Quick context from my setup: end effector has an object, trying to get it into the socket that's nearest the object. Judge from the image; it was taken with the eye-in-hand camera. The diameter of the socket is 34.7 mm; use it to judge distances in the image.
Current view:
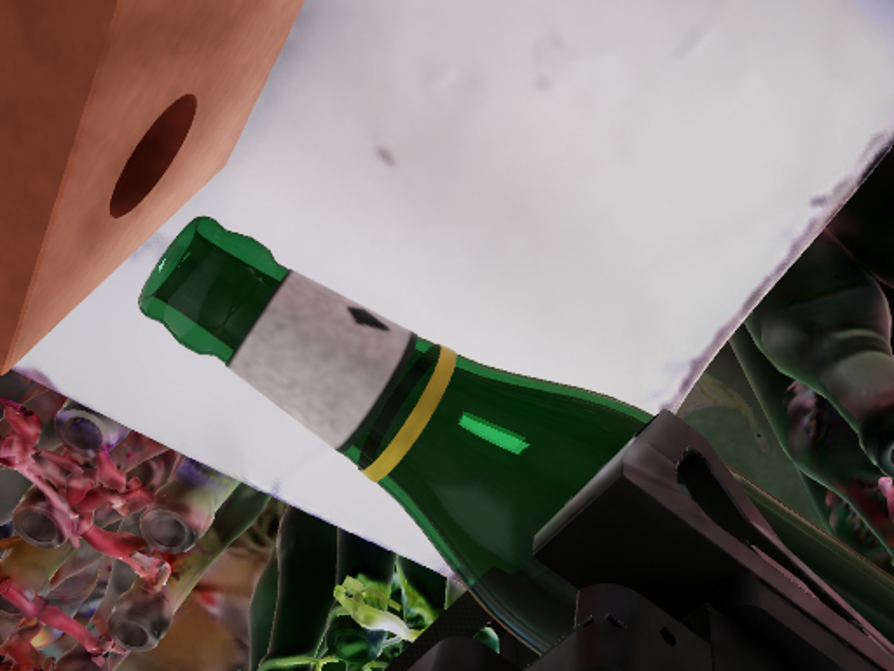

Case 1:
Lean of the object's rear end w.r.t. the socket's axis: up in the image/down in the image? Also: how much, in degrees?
0°
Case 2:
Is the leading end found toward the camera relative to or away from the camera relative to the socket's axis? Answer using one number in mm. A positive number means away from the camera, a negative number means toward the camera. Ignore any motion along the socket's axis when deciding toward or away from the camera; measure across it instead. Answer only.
-11.2
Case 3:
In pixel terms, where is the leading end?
[169, 260]
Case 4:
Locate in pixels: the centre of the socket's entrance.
[154, 156]
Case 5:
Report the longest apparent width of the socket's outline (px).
147 px
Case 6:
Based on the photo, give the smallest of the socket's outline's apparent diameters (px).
38 px
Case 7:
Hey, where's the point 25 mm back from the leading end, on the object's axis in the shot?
[265, 321]
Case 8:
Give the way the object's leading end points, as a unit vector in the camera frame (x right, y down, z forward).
[-0.82, -0.54, -0.18]
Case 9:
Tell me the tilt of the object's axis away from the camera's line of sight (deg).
81°
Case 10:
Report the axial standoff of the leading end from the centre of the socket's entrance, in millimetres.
17.8 mm
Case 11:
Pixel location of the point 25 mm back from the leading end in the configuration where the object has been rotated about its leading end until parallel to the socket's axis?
[265, 321]
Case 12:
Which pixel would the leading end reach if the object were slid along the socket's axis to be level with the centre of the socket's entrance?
[98, 215]
